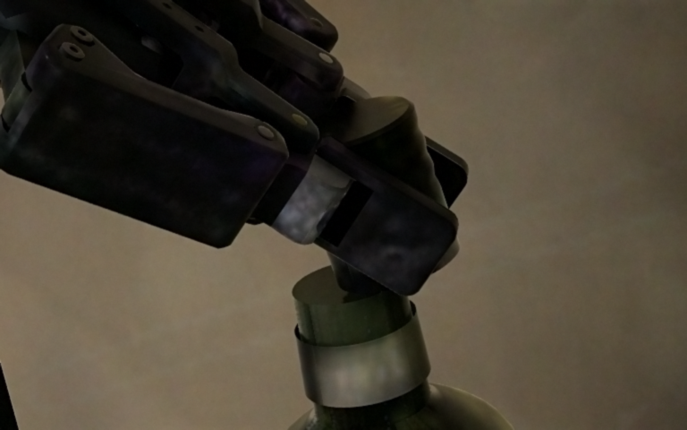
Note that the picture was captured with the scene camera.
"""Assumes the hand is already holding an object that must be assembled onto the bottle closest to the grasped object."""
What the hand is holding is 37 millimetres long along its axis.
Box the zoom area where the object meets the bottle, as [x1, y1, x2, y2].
[200, 70, 560, 430]
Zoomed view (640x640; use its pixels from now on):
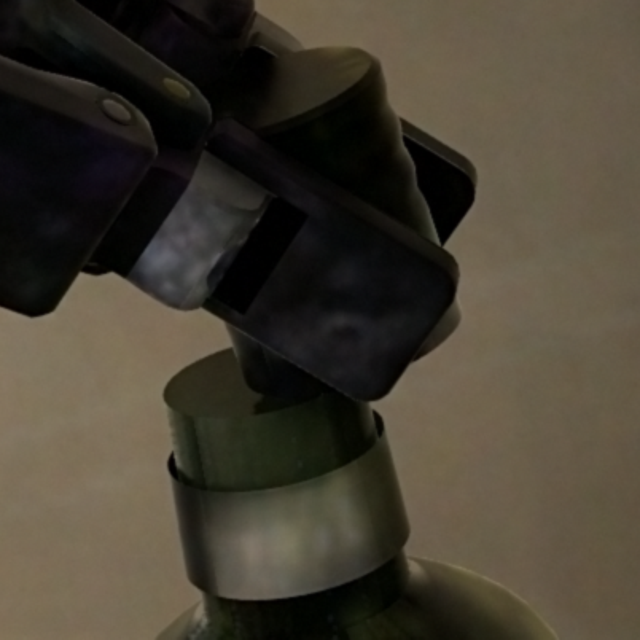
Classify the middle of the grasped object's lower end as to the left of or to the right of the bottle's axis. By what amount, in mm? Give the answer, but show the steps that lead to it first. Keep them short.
Bottom at [352, 343], bottle at [261, 375]
Gap along the axis ≈ 4.8 mm
Pushed straight on, it lands at [359, 375]
Its miss has a component of 96.1 px to the right
Scale that way ≈ 7.35 px/mm
Offset = 96.1 / 7.35 = 13.1 mm
Final answer: right, 13.1 mm
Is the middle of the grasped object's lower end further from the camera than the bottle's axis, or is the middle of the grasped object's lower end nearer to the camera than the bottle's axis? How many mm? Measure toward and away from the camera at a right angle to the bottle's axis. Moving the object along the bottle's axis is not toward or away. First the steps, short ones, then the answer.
Bottom at [352, 343], bottle at [261, 375]
Gap along the axis ≈ 4.8 mm
Pushed straight on, it lands at [359, 375]
Its miss has a component of 20.1 px nearer to the camera
Scale that way ≈ 2.69 px/mm
Offset = 20.1 / 2.69 = 7.5 mm
Final answer: nearer, 7.5 mm
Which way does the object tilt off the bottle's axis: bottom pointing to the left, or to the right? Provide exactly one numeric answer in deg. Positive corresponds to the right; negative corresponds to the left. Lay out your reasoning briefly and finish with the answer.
Bottom at [352, 343]
30 mm back along its center line: [284, 142]
If it were straight, that would be at [310, 135]
The difference has a component of 26.8 px to the left
At about 7.57 px/mm, that's 26.8 / 7.57 = 3.5 mm
Its top leans asin(3.5 / 30) = 7° that way, so its bottom points to the right
Final answer: 7
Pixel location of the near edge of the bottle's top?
[267, 413]
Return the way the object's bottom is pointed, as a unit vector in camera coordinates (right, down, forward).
[0.31, 0.89, 0.33]
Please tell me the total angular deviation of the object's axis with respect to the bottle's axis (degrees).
7°
